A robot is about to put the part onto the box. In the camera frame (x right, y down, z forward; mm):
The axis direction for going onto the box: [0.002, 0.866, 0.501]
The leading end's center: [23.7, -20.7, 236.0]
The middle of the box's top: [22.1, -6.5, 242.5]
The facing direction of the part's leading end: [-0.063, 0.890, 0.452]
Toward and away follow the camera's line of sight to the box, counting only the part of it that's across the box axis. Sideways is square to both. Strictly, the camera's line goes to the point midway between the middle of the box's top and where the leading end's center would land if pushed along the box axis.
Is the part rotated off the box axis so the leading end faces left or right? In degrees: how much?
left, 3°

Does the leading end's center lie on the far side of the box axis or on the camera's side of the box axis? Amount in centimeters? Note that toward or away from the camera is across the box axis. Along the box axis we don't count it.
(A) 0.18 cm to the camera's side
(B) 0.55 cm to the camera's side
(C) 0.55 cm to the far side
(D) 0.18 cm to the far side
D

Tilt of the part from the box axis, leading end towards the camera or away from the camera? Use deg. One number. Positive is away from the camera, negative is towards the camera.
-4

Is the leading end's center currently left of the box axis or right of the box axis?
right
